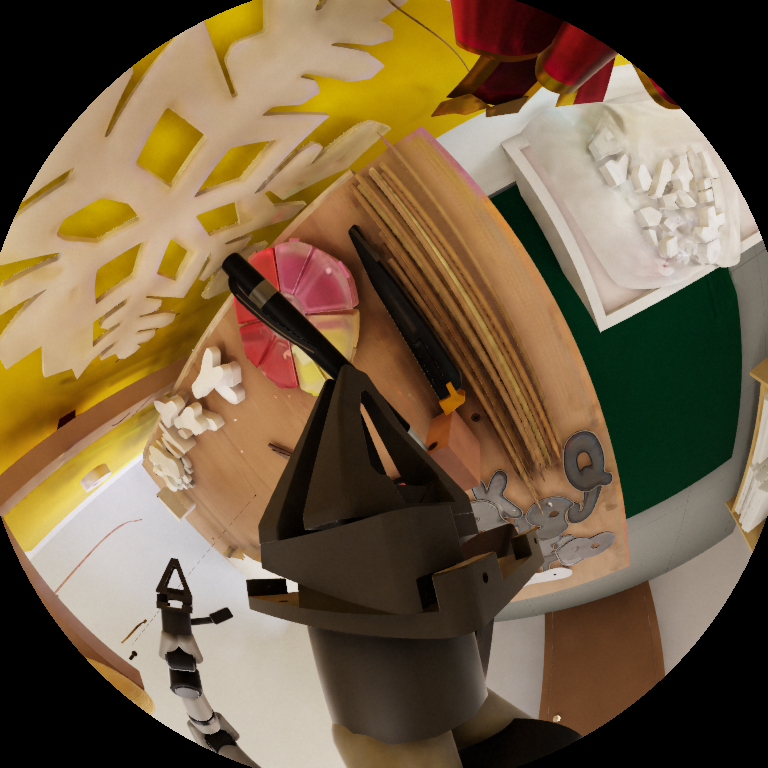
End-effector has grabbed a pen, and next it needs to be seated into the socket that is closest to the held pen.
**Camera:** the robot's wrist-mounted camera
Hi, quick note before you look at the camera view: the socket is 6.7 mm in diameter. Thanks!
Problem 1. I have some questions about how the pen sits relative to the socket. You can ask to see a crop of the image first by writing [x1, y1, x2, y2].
[380, 400, 480, 500]
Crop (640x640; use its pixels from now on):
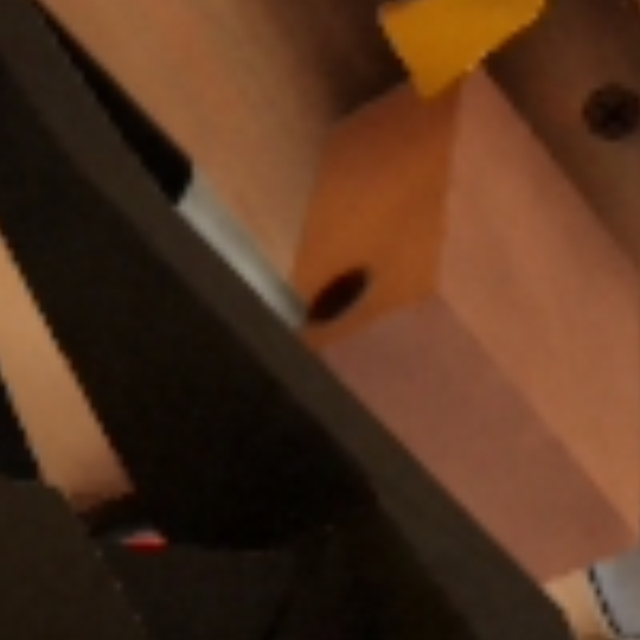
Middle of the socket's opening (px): (337, 296)

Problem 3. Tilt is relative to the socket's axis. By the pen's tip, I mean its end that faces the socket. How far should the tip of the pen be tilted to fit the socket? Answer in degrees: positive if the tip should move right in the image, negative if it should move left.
-5°

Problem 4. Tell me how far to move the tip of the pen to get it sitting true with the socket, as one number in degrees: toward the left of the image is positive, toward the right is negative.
5°
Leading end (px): (299, 322)

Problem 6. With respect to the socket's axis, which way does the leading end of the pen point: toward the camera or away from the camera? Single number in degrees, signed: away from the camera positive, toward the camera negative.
11

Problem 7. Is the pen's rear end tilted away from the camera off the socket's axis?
No
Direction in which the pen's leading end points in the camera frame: [0.67, 0.66, 0.33]
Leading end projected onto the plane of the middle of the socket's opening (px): (310, 334)
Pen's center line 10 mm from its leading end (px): (231, 260)
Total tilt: 12°
